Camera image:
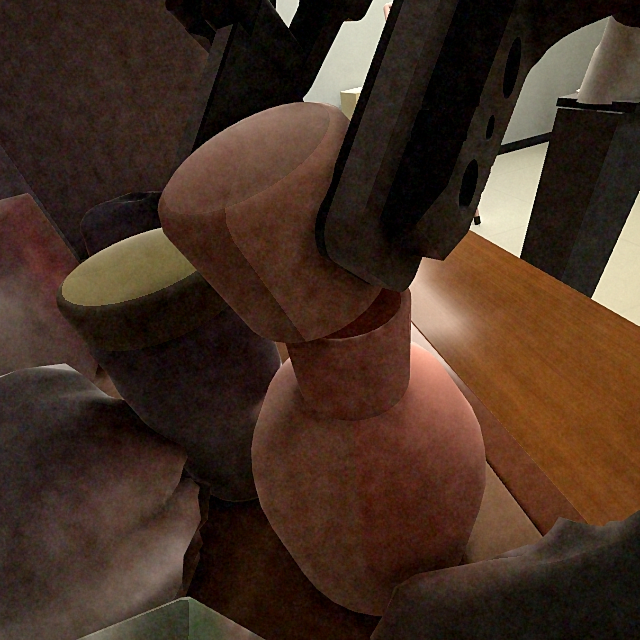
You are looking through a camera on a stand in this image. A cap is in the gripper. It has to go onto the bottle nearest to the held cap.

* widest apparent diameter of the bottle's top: 136 px
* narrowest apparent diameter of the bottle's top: 81 px
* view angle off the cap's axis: 49°
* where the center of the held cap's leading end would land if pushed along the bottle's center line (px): [314, 299]
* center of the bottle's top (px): [342, 298]
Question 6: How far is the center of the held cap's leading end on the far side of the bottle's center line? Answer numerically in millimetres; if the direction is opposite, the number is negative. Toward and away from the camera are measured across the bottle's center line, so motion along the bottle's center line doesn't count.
1.7
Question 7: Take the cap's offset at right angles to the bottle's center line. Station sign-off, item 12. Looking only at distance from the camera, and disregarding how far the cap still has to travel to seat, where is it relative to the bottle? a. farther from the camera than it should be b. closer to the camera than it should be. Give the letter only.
a
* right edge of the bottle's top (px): [409, 286]
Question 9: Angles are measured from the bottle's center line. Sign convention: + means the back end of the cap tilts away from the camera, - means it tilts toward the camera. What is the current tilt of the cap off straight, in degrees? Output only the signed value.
-12
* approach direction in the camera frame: [0.16, 0.76, 0.63]
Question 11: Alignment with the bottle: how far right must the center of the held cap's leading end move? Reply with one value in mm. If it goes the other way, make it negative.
6.0
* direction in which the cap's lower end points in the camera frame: [0.34, 0.57, 0.75]
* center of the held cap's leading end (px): [309, 275]
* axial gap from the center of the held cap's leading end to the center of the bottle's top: 6.4 mm
